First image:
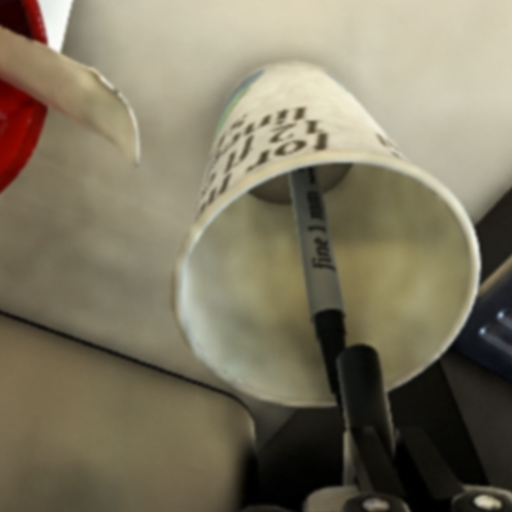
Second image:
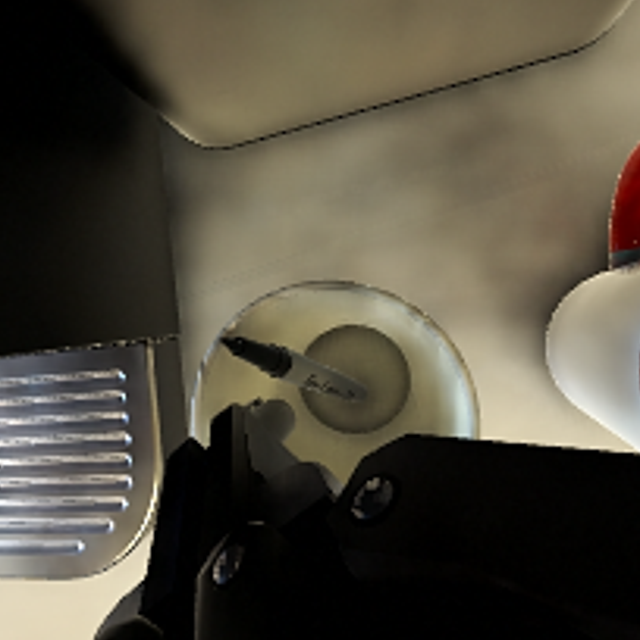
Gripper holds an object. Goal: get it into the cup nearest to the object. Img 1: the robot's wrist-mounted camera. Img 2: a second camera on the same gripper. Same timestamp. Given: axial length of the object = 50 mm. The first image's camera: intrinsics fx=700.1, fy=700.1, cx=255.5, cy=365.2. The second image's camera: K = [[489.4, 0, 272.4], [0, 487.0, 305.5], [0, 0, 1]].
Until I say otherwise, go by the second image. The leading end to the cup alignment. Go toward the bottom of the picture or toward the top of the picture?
down
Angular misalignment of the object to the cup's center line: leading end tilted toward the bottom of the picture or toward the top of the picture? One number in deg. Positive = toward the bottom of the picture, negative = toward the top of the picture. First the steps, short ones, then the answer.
Leading end at (275, 419)
10 mm back along its center line: (268, 426)
If it were straight, that would be at (267, 428)
The difference has a component of 1.9 px toward the top of the picture
At about 3.78 px/mm, that's 1.9 / 3.78 = 0.5 mm
Its back end leans asin(0.5 / 10) = 3° that way, so its leading end points toward the bottom of the picture
=> 3
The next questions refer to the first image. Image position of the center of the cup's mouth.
(326, 299)
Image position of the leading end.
(358, 359)
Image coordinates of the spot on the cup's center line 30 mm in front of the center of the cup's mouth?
(342, 367)
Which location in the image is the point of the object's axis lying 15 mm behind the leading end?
(364, 397)
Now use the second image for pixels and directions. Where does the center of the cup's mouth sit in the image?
(326, 422)
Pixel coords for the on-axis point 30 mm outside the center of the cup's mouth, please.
(312, 448)
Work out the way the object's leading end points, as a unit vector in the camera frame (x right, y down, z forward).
[0.20, 0.06, 0.98]
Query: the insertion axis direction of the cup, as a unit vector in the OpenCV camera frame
[0.22, 0.01, 0.97]
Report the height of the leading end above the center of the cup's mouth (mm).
14.8
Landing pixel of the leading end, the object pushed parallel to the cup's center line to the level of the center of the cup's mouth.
(285, 409)
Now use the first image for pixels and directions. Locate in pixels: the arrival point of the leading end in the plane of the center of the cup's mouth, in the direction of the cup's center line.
(349, 328)
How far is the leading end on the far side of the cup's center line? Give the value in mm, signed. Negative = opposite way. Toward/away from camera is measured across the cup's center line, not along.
12.4
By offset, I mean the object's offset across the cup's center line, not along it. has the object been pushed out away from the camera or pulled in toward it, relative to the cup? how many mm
pushed out away from the camera, 12.4 mm
